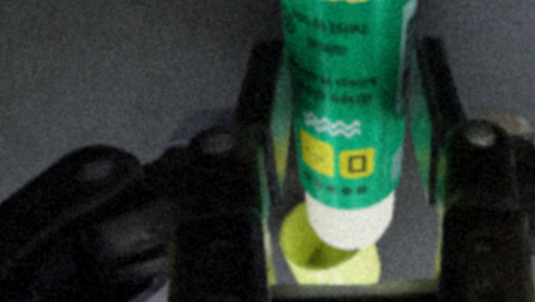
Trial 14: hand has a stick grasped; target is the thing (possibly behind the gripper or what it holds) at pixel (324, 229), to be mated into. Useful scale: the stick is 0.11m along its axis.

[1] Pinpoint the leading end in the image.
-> [350, 217]
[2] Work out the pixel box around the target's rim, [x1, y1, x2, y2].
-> [284, 196, 363, 265]
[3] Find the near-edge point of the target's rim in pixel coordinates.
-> [334, 263]
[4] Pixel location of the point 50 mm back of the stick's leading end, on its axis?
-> [349, 107]
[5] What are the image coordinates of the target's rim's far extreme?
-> [314, 199]
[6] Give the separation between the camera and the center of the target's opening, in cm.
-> 20.6 cm
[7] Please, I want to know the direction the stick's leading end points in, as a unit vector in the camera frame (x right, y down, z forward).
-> [-0.06, 0.68, 0.73]
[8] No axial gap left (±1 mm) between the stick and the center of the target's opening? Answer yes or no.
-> No
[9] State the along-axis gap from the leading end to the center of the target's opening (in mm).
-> 8.6 mm
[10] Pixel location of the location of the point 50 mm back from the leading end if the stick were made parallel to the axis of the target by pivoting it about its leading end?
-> [316, 109]
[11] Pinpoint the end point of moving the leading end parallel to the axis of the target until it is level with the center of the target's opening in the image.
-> [354, 231]
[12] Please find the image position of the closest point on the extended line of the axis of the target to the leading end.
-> [318, 215]
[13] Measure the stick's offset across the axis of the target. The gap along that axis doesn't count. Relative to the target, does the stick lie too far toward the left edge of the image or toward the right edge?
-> It lies too far toward the right edge.
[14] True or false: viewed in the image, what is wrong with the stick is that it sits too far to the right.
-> True
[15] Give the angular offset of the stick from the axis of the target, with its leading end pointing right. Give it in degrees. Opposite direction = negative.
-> -10
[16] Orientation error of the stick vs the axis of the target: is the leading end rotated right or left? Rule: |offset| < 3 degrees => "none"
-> Left
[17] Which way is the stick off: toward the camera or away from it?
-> Toward the camera, 5.1 mm.
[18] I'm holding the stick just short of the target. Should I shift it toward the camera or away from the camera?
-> I should shift it away from the camera.
